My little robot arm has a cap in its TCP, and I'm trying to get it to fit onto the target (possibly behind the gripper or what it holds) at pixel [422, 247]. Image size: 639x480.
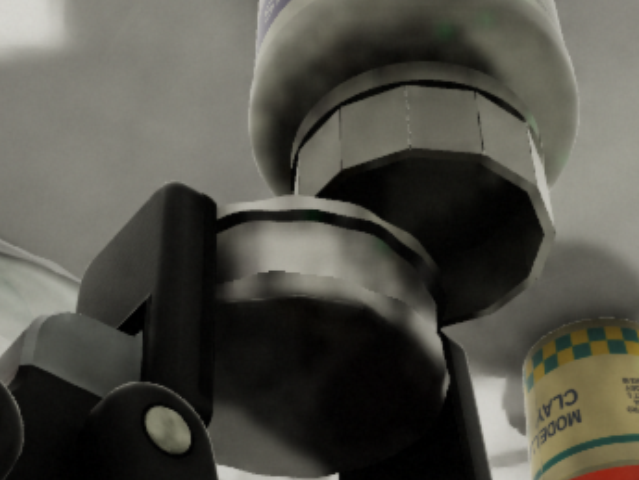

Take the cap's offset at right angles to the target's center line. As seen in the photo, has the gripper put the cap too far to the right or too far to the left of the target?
It has put it too far to the left.

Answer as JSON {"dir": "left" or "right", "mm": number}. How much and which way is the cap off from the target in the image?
{"dir": "left", "mm": 16.9}

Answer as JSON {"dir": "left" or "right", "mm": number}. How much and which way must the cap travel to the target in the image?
{"dir": "right", "mm": 16.9}

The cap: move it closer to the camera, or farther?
Closer

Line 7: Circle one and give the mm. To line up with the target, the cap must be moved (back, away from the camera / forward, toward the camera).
Forward, toward the camera, 6.8 mm

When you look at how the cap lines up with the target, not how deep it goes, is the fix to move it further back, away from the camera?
No
